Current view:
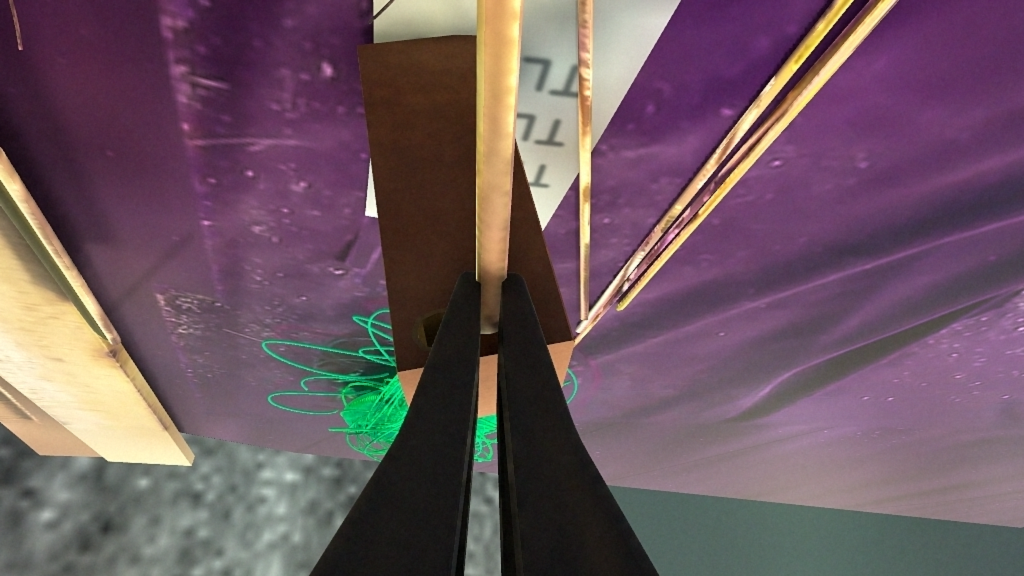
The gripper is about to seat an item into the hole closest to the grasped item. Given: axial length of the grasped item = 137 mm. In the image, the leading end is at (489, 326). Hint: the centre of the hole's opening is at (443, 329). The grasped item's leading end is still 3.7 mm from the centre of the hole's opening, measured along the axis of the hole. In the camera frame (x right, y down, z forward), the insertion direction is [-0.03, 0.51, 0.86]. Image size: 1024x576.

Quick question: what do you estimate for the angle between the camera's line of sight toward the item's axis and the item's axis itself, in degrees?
26°

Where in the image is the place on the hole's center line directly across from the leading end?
(442, 320)

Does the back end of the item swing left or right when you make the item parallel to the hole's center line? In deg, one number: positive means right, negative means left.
-1

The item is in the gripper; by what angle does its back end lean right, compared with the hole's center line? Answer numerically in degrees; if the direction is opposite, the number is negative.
+1

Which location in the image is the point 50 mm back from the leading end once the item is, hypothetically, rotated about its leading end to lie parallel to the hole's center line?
(490, 118)

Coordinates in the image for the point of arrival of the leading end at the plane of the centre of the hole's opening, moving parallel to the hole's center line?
(489, 335)

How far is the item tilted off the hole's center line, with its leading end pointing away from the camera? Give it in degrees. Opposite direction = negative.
+1

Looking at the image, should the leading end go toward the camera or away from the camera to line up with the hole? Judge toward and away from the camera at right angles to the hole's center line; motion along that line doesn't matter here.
away

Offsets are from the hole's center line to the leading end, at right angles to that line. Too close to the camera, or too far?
Too close.
